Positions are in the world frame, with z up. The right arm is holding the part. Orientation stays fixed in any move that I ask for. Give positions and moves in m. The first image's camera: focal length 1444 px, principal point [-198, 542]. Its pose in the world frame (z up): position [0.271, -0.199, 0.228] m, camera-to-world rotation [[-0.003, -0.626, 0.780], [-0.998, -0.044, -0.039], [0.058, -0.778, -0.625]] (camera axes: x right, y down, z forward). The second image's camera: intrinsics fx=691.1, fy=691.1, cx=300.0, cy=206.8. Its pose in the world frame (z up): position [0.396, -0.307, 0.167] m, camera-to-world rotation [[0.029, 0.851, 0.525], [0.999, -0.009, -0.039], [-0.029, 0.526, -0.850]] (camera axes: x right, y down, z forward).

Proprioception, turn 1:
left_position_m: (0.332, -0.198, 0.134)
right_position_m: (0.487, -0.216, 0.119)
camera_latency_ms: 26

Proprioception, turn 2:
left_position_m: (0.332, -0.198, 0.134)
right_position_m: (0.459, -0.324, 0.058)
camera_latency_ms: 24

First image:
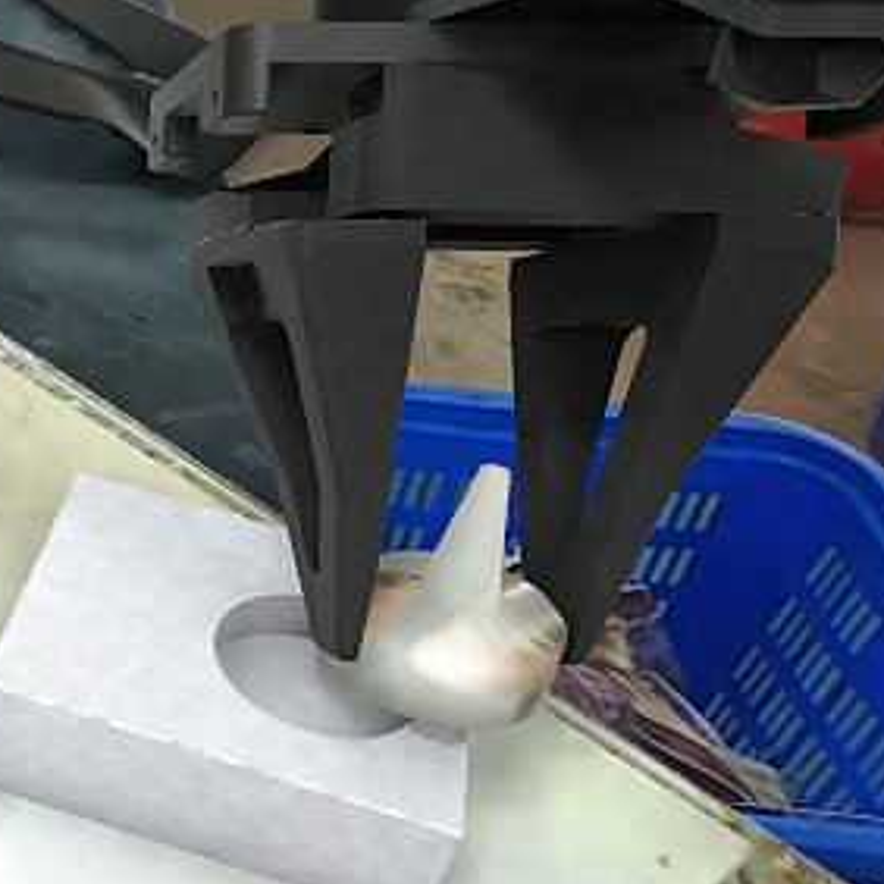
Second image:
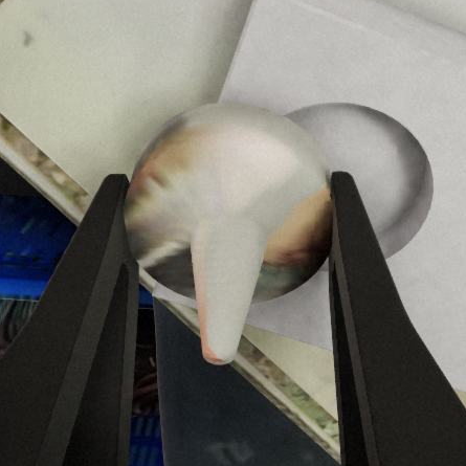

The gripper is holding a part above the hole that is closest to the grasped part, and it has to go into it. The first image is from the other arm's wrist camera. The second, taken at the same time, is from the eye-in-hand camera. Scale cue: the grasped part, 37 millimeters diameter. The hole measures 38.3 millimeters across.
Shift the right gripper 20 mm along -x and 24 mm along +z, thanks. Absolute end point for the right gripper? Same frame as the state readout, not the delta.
(0.439, -0.324, 0.082)
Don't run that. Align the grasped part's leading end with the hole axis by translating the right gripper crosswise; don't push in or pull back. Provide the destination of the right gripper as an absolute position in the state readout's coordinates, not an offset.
(0.463, -0.305, 0.058)
